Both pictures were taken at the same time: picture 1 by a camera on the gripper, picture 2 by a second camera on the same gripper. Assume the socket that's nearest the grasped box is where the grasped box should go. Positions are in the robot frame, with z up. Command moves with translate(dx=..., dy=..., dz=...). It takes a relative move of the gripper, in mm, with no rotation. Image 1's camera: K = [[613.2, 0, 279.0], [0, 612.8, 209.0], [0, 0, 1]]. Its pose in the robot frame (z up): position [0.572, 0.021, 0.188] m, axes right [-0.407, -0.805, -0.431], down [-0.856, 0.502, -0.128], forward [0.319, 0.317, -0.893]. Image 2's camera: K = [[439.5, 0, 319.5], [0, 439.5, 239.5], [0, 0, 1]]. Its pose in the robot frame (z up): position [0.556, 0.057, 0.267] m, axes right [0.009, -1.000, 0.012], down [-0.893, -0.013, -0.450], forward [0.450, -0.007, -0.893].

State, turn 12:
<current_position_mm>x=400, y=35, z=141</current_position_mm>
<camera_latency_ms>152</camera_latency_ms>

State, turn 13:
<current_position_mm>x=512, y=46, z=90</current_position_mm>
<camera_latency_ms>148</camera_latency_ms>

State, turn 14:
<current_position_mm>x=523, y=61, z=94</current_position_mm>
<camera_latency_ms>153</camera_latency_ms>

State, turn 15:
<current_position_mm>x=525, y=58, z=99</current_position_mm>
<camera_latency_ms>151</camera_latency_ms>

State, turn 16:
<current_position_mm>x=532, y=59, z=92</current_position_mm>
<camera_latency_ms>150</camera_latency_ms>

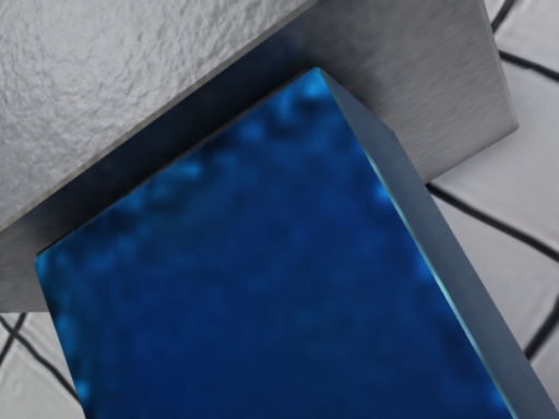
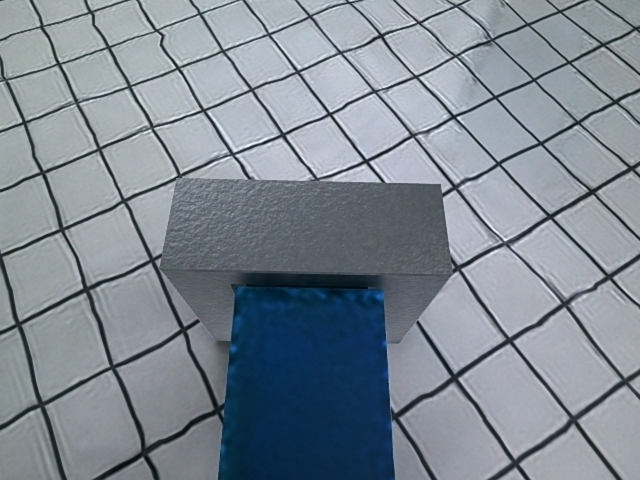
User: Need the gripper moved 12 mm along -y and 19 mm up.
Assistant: translate(dx=0, dy=-12, dz=19)
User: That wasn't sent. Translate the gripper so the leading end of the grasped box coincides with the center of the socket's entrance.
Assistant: translate(dx=1, dy=2, dz=-4)
